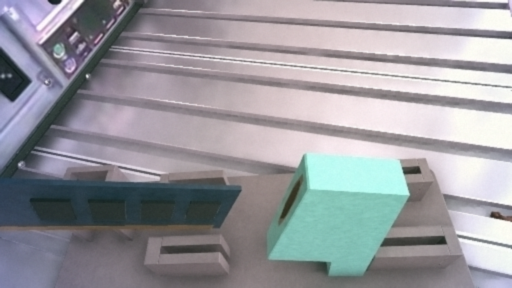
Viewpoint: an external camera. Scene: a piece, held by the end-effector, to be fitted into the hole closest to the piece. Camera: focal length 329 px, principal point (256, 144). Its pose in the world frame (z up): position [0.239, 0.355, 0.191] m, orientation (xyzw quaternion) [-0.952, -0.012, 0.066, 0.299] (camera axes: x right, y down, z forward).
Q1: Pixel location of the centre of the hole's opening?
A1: (289, 203)
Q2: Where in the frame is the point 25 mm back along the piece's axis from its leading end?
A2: (145, 208)
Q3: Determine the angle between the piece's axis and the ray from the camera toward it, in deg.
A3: 77
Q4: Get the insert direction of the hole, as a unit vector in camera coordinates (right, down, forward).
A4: [0.99, 0.08, 0.11]
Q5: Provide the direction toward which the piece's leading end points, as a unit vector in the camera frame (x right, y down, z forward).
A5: [0.95, 0.06, 0.30]
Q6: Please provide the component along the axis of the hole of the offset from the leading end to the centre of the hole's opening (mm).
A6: 20.4
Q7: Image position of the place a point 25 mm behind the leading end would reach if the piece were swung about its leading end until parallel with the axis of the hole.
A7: (147, 204)
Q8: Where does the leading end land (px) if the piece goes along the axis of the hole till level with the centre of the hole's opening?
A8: (293, 212)
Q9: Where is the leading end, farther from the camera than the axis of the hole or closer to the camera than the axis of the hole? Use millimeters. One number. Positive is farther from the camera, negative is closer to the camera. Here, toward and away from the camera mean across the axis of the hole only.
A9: -6.6
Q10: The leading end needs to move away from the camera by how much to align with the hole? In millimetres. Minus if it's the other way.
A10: 6.6
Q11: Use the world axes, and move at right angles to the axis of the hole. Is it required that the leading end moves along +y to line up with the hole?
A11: yes
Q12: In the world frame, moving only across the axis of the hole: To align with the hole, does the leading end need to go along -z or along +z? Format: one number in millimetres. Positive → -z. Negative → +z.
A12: 4.7
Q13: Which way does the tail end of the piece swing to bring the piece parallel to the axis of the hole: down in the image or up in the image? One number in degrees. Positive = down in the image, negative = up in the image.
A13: -3
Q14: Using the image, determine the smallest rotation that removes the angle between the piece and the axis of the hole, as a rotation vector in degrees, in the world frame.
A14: [-1, -9, -7]
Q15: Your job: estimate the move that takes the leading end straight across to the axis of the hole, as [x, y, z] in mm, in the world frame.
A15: [-1.6, 5.3, -4.7]
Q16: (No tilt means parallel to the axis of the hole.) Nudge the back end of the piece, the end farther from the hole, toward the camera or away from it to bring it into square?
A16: Away from it
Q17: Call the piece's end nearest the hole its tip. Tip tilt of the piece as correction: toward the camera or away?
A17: As correction, the tip should be tilted 11° toward the camera.
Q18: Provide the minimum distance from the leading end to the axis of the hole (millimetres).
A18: 7.2
